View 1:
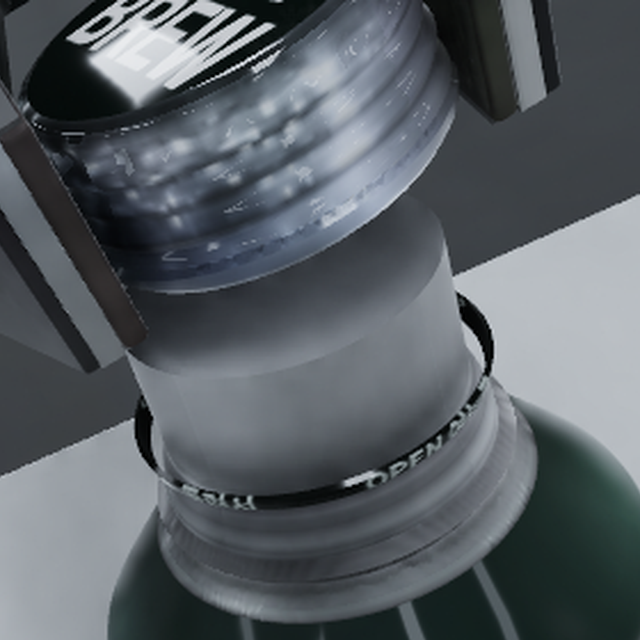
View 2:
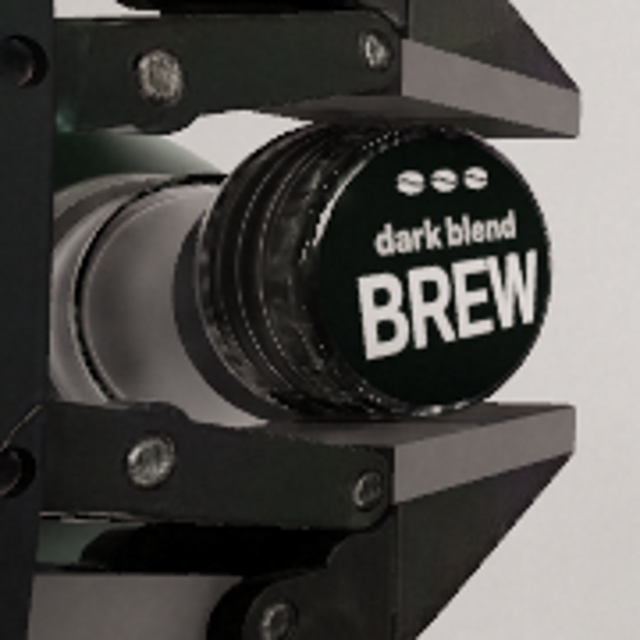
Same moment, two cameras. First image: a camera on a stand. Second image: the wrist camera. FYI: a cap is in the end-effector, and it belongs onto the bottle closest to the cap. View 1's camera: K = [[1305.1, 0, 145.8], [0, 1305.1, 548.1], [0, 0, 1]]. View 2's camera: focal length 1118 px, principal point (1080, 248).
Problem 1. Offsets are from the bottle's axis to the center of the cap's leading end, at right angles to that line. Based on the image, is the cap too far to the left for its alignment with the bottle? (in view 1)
No

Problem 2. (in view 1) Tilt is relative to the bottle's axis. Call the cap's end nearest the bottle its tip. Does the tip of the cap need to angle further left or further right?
Further left

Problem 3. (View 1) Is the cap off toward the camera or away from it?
away
